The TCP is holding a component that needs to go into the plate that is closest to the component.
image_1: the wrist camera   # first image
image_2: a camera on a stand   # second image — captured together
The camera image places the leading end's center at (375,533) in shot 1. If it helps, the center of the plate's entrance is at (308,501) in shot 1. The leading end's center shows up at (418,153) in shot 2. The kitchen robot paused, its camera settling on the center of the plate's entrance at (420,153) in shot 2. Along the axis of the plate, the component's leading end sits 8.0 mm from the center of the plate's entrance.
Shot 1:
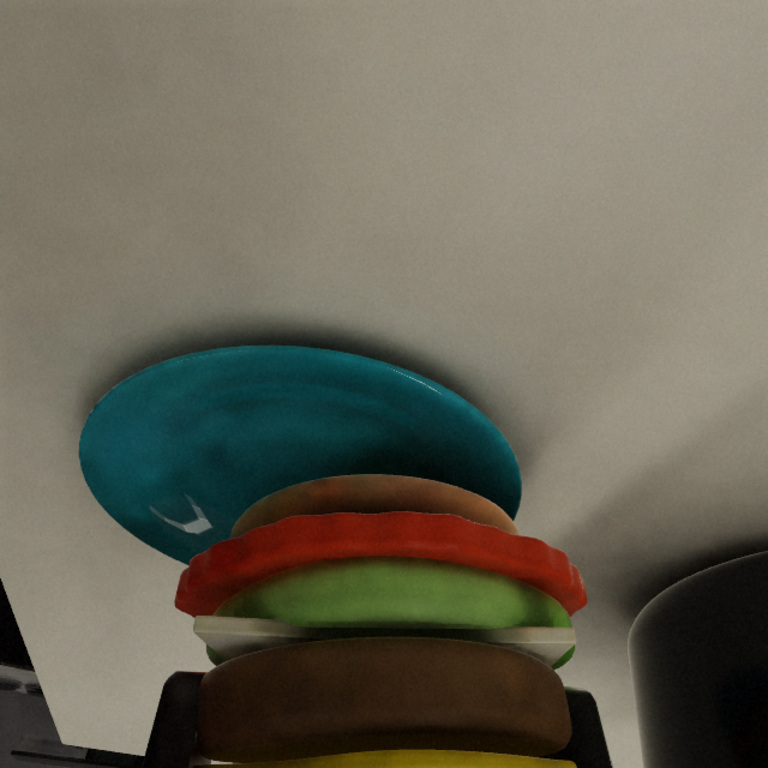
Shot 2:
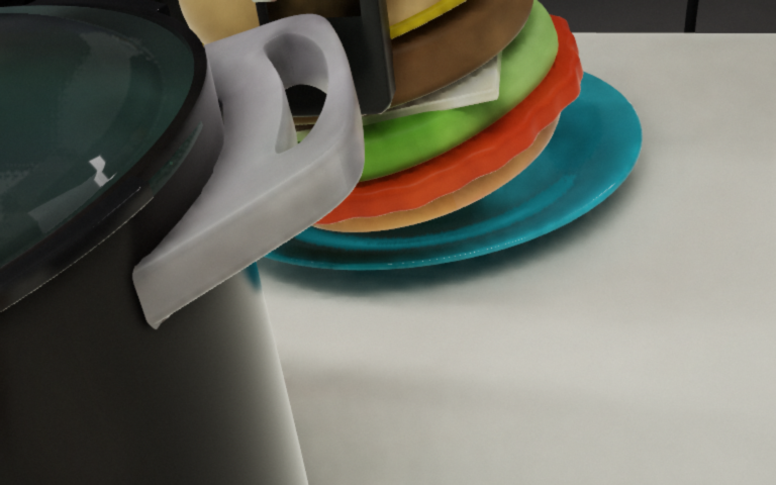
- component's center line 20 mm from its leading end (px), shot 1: (374,630)
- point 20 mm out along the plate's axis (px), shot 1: (292,585)
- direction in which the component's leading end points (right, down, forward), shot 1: [-0.01, -0.80, 0.59]
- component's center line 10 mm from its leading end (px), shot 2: (404,113)
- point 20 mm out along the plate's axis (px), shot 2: (404,71)
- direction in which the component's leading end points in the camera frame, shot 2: [0.30, 0.80, 0.53]
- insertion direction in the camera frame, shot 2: [0.18, 0.86, 0.48]
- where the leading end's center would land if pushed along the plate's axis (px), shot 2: (424,186)
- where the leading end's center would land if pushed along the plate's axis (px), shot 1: (378,501)
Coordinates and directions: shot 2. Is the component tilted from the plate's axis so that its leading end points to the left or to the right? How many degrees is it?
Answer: right, 7 degrees
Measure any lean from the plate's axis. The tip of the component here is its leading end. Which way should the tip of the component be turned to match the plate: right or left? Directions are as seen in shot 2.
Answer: Left
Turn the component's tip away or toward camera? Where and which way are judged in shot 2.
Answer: toward
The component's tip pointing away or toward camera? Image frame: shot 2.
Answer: away
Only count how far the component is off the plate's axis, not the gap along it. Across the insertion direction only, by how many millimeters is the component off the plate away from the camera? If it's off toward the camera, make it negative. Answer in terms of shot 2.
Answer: -16.4 mm
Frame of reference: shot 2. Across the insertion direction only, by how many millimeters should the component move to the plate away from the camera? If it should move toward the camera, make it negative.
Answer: +16.4 mm
